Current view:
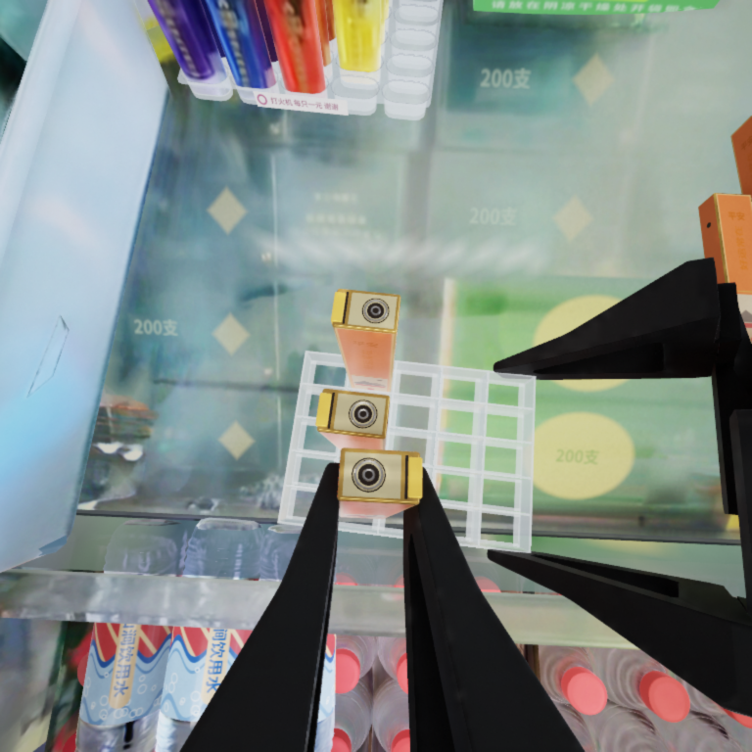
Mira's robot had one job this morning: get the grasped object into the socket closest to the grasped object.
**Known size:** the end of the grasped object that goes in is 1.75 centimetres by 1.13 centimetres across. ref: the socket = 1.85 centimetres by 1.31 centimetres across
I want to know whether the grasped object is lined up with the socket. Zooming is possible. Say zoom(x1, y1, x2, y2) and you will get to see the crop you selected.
zoom(310, 450, 410, 550)
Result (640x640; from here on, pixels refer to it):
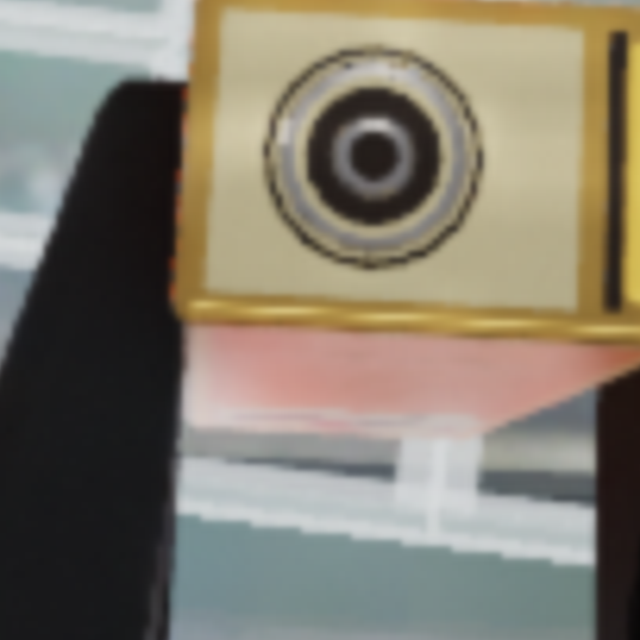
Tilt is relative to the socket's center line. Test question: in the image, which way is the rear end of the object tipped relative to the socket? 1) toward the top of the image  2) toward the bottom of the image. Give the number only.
1
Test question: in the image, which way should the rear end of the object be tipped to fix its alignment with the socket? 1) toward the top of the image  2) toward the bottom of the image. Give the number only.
2
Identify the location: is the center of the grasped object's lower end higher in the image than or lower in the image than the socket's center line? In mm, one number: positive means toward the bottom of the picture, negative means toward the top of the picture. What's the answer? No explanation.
-3.6
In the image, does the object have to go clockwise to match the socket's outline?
Yes.
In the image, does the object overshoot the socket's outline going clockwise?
No.
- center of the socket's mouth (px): [286, 397]
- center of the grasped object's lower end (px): [334, 336]
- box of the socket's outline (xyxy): [120, 268, 449, 529]
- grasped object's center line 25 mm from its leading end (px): [356, 301]
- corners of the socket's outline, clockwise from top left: [150, 268], [449, 304], [425, 529], [120, 492]
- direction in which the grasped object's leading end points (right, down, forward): [-0.07, 0.35, 0.94]
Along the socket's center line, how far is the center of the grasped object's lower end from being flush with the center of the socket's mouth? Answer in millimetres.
Unclear when looking along the axis: about 0 to 8 mm. A look from the side would help.
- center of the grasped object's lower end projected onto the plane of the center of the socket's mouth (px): [335, 335]
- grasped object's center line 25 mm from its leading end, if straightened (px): [315, 356]
